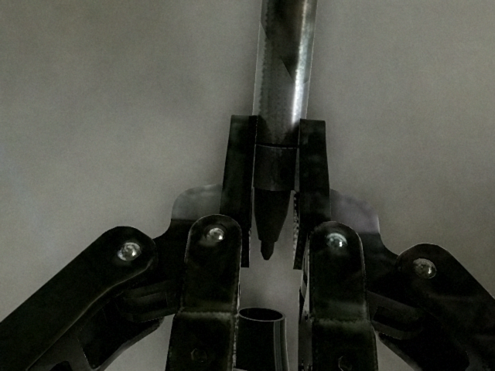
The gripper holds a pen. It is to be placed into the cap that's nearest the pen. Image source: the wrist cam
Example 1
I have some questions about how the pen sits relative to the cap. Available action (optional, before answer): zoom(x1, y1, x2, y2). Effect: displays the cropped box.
zoom(150, 171, 350, 371)
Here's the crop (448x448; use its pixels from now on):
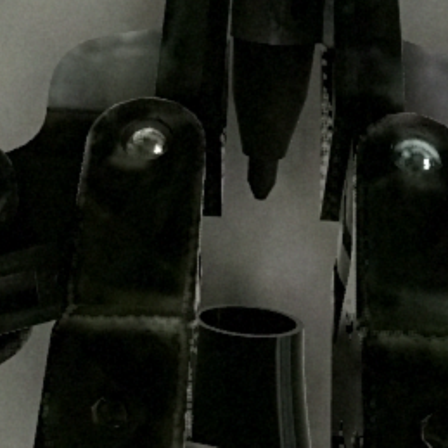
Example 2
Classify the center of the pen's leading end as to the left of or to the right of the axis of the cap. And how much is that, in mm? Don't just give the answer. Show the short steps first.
Leading end at [259, 199], cap at [247, 320]
Gap along the axis ≈ 17.5 mm
Pushed straight in, it lands at [249, 326]
Its miss has a component of 2.0 px to the right
Scale that way ≈ 7.26 px/mm
Offset = 2.0 / 7.26 = 0.3 mm
=> 0.3 mm right
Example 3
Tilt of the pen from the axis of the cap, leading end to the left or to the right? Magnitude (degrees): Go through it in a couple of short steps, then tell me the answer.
Leading end at [259, 199]
20 mm back along its center line: [272, 58]
If it were straight, that would be at [272, 53]
The difference has a component of 0.9 px to the right
At about 7.48 px/mm, that's 0.9 / 7.48 = 0.1 mm
Its back end leans asin(0.1 / 20) = 0° that way
=> 0°
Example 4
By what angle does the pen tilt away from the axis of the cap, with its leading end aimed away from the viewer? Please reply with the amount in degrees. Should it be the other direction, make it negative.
11
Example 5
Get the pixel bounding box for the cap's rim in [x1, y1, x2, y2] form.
[198, 306, 296, 335]
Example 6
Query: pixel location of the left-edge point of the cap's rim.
[198, 315]
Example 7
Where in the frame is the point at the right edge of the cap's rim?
[297, 325]
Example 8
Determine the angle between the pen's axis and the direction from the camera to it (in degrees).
69
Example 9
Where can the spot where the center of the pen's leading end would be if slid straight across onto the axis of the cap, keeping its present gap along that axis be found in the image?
[258, 196]
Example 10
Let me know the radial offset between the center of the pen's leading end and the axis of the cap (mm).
2.9
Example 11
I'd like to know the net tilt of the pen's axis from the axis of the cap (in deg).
11
